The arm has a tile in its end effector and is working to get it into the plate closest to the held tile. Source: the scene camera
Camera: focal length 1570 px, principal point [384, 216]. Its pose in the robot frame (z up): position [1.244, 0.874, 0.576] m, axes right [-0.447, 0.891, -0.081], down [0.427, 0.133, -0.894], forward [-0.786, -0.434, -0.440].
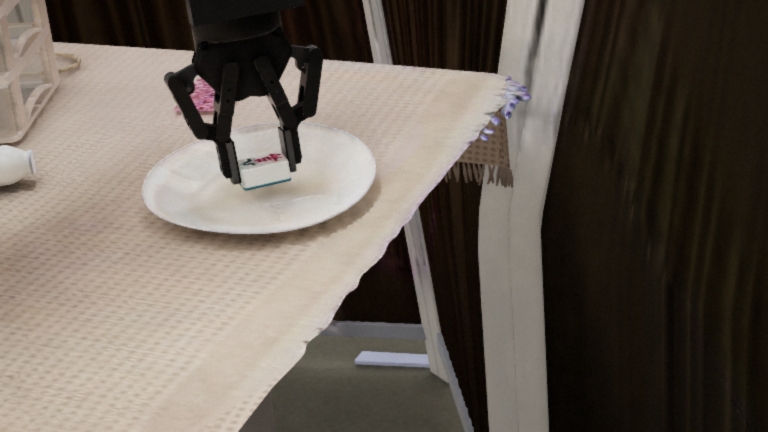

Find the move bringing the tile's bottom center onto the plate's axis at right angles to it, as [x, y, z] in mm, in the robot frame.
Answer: [0.7, -1.8, 0.0]
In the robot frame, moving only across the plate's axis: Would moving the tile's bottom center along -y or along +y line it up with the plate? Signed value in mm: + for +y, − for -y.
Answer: -1.8
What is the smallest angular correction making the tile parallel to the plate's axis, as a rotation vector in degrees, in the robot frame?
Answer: [-6, 4, 0]
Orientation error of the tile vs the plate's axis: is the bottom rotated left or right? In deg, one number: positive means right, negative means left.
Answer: +3
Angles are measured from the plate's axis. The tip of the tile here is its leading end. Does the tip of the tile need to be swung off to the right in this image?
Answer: No.
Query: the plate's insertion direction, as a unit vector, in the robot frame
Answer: [0.00, 0.00, -1.00]
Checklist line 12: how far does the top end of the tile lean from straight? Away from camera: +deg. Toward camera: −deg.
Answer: 7°
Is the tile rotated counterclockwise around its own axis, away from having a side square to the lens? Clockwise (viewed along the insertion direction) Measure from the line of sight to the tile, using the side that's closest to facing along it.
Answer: yes
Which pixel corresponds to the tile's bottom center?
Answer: [264, 181]
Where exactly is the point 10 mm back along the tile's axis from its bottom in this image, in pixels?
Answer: [262, 170]
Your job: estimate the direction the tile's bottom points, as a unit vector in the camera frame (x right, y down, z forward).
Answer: [0.14, 0.93, 0.33]
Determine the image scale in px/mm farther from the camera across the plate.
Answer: 0.5
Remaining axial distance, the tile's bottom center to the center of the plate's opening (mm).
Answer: 5.3 mm
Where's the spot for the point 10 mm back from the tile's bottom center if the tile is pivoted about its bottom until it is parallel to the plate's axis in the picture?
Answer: [262, 170]
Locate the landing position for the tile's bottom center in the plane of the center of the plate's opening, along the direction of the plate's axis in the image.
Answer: [264, 186]
